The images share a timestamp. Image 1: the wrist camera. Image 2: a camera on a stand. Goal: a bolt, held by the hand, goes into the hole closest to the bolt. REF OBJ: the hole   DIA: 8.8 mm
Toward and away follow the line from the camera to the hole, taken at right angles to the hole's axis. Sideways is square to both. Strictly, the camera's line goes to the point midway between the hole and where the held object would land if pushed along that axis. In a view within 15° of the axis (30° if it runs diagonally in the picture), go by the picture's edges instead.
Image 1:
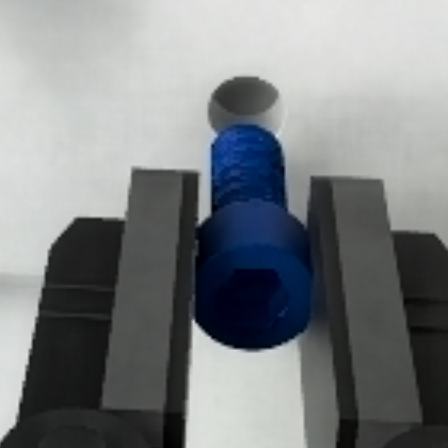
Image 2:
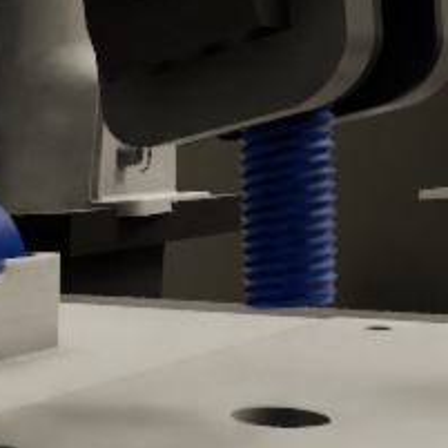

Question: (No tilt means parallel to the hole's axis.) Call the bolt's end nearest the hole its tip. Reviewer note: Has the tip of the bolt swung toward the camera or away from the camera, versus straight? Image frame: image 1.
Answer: The tip has swung 5° toward the camera.
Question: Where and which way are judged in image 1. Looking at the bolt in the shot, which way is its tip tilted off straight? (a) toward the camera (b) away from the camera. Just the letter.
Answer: a
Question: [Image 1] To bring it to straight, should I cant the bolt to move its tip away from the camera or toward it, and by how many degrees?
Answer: Tip away from the camera, 5°
